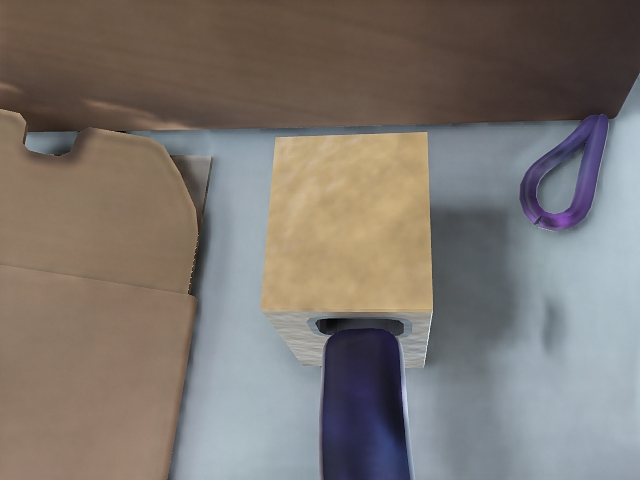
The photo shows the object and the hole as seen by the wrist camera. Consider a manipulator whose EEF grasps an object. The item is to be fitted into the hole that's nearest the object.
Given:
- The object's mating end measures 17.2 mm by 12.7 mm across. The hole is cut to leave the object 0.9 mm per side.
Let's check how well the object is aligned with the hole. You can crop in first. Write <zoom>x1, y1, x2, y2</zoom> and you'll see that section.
<zoom>210, 250, 440, 480</zoom>
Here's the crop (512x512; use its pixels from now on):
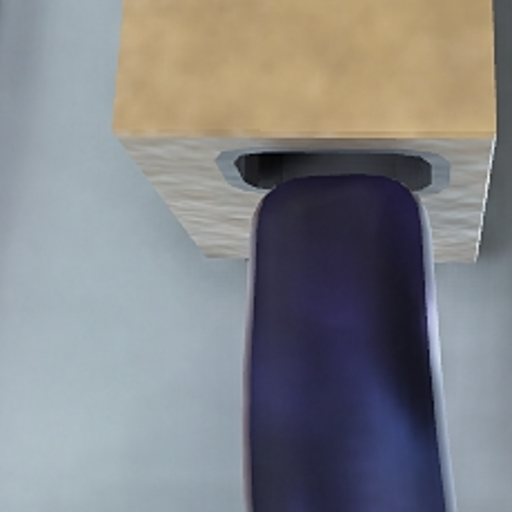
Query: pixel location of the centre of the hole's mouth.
(333,173)
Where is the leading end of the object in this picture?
(338,187)
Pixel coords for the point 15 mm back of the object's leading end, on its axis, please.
(345,344)
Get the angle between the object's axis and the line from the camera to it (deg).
68
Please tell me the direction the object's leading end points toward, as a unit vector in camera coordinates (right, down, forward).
[0.00, -0.86, 0.52]
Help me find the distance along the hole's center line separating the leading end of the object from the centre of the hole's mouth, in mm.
2.3
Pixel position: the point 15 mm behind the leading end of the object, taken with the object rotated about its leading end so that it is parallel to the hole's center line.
(335,349)
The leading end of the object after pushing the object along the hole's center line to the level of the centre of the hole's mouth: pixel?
(338,164)
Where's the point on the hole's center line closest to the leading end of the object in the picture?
(333,195)
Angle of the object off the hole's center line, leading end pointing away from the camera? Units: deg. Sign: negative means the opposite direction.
+7
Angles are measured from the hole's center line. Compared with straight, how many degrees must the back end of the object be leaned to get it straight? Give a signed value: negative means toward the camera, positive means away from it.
+7°
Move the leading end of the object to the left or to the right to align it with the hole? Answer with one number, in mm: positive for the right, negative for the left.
-0.4
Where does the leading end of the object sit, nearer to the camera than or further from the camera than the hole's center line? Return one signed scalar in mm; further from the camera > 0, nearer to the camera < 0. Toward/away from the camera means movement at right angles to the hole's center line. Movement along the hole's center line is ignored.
-3.3
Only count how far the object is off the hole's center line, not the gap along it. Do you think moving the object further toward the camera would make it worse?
Yes
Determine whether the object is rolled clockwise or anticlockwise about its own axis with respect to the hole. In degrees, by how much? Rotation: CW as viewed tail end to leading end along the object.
1° clockwise
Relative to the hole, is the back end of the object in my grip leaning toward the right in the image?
Yes
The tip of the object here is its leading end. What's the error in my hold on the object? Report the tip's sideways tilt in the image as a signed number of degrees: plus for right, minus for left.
-3°
